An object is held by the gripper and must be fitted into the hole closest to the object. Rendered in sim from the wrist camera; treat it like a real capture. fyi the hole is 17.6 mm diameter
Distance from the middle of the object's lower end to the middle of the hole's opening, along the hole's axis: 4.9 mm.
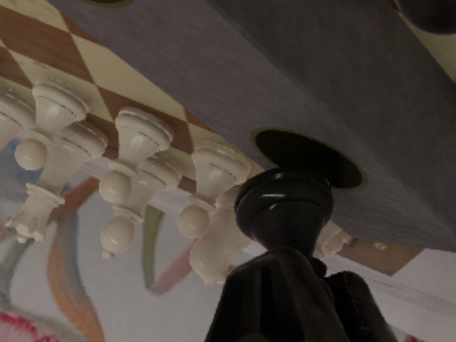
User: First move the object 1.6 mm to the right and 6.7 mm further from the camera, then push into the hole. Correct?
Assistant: Not yet. That move goes the wrong way. Swing the object's tail end 28.6° to the left and 25.3° further from the camera, pivoting on its leading end. Move the object 1.6 mm to the right and 6.7 mm nearer to the camera. Then slide it straight in.

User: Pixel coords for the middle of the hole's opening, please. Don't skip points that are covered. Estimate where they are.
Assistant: (308, 160)

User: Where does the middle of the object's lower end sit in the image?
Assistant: (281, 196)

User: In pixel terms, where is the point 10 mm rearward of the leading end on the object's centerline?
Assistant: (292, 247)

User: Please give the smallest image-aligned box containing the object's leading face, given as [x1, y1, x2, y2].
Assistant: [233, 164, 329, 224]

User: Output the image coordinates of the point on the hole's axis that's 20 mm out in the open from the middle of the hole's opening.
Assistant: (256, 279)

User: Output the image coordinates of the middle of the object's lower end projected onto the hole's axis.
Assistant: (295, 188)

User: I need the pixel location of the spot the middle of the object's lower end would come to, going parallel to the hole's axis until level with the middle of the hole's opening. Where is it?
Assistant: (293, 169)

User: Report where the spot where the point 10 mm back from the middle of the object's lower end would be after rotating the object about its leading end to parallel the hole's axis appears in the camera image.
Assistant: (257, 251)
